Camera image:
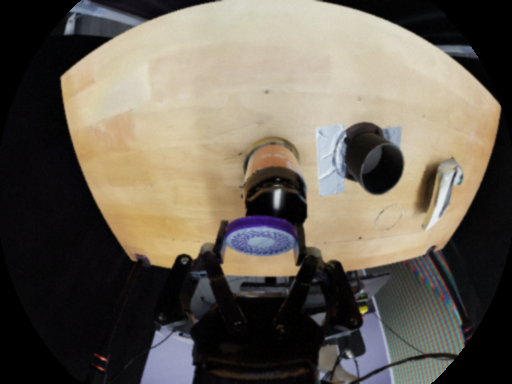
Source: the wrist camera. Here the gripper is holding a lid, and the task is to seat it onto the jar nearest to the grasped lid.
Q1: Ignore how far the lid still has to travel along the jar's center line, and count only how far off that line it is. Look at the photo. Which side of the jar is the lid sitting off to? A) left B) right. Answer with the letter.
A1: A
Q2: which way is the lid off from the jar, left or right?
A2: left
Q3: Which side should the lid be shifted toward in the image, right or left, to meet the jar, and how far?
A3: Right, 14.9 mm
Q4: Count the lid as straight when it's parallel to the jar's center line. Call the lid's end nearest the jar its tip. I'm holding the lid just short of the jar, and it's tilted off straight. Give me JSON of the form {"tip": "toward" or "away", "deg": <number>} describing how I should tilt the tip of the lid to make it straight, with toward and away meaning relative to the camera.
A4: {"tip": "away", "deg": 16}
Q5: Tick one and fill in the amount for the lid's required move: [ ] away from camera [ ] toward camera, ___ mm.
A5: Toward camera, 9.1 mm
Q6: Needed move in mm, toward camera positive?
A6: 9.1 mm
